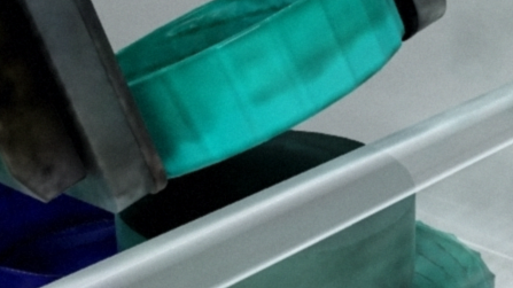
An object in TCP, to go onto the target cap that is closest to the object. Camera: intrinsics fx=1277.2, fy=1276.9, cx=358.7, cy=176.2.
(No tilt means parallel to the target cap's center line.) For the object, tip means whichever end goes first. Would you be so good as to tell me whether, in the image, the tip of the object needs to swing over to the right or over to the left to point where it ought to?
It needs to swing 24° over to the left.

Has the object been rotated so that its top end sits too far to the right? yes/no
no

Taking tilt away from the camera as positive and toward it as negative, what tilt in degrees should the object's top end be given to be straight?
-9°

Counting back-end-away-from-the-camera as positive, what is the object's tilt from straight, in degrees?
9 degrees

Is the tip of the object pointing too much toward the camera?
Yes
